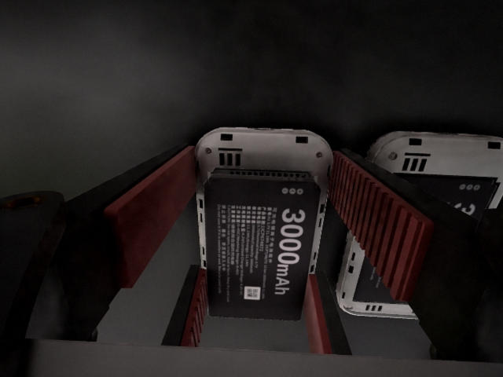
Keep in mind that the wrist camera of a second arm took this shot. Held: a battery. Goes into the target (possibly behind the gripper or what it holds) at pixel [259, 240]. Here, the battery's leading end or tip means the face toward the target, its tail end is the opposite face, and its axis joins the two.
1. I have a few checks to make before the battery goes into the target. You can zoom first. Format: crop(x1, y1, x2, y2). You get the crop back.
crop(130, 90, 370, 330)
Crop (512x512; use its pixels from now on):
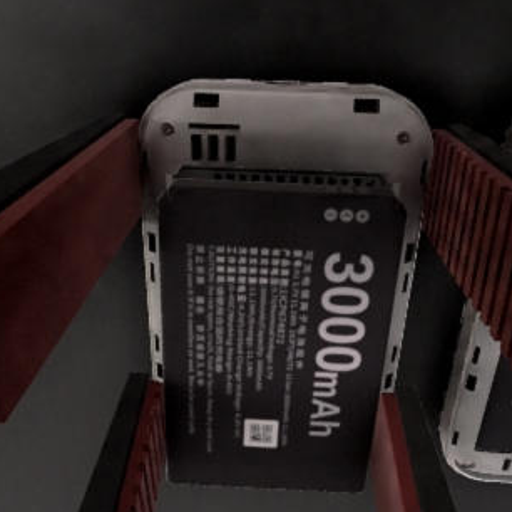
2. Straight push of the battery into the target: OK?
No. Tilt the battery's tail end 2° to the far side, pivoting on its leading end. Then push it straight in.
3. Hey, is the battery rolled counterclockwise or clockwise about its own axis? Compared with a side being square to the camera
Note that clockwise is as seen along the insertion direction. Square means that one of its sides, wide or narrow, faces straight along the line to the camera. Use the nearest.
clockwise
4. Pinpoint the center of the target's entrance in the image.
(275, 321)
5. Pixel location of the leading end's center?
(273, 341)
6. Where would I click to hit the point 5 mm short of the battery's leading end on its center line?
(273, 355)
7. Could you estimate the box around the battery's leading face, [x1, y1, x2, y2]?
[161, 175, 404, 472]
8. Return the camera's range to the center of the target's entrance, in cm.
13.2 cm
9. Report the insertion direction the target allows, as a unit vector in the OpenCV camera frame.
[0.04, -0.41, 0.91]
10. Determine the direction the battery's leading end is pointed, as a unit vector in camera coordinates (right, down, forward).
[0.03, -0.37, 0.93]
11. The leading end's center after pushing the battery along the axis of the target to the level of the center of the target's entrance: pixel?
(274, 321)
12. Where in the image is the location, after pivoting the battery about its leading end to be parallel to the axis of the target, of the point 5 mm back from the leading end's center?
(272, 355)
